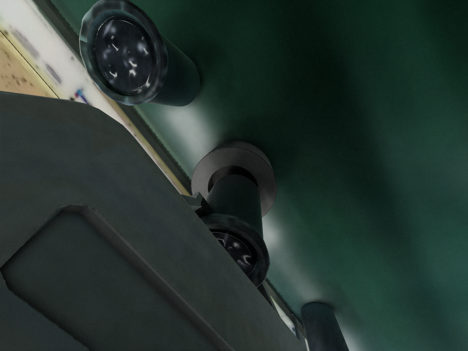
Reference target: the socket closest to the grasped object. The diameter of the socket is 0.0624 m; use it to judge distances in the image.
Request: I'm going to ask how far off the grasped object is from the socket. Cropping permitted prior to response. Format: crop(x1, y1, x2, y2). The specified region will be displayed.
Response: crop(200, 140, 320, 260)
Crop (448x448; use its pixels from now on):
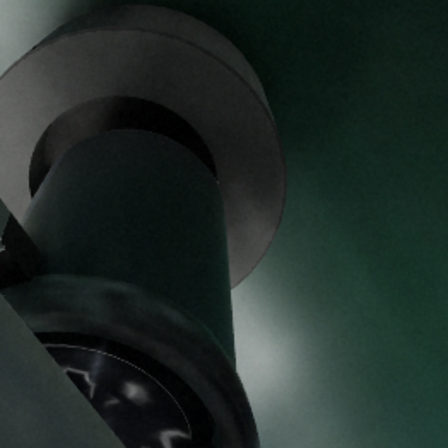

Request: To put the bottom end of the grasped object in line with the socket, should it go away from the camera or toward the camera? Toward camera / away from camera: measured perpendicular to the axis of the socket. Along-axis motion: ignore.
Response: Toward

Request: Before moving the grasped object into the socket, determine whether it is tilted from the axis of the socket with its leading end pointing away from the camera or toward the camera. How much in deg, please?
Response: Toward, 0.1 deg

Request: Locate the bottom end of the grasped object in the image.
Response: [132, 211]

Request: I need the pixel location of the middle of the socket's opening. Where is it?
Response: [121, 187]

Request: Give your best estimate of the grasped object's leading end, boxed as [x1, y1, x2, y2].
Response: [44, 127, 222, 287]

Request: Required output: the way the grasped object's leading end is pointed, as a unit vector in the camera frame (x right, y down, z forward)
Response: [0.12, -0.34, 0.93]

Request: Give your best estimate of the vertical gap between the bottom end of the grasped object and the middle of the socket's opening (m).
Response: 0.0044 m

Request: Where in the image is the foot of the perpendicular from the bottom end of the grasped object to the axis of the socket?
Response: [120, 192]

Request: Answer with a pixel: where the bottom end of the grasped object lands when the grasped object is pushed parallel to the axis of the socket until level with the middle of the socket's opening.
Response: [133, 205]
